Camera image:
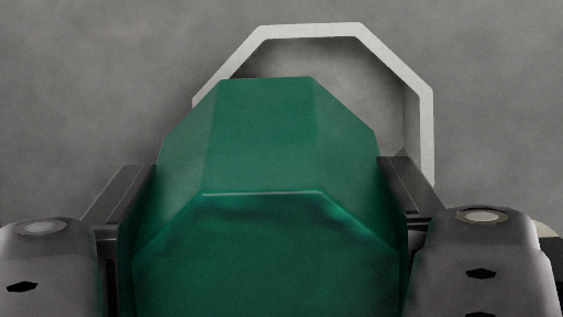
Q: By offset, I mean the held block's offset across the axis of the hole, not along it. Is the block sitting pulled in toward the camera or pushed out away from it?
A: Pushed out away from the camera, 3.8 mm.
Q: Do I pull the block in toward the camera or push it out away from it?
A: Pull it in toward the camera, 3.8 mm.
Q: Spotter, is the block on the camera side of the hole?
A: No
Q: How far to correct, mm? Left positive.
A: -8.0 mm
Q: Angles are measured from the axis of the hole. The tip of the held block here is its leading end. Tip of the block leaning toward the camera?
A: Yes
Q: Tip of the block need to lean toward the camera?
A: No
